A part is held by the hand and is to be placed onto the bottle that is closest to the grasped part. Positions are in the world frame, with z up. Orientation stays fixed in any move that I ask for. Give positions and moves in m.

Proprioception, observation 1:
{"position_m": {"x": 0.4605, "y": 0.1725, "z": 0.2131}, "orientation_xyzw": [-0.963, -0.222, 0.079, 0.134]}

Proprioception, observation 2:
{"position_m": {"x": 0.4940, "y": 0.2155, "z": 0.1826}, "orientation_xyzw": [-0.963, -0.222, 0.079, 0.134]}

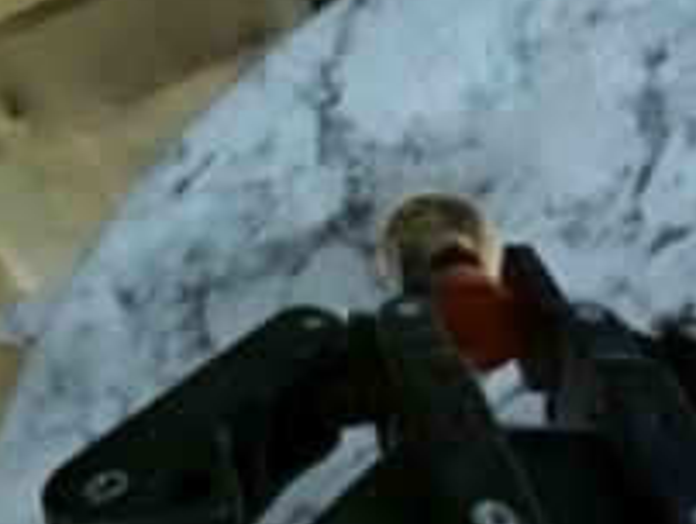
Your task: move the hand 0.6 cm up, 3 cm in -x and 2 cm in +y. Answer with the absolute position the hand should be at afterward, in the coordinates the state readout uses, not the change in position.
{"x": 0.4640, "y": 0.2355, "z": 0.1886}
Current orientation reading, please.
[-0.963, -0.222, 0.079, 0.134]
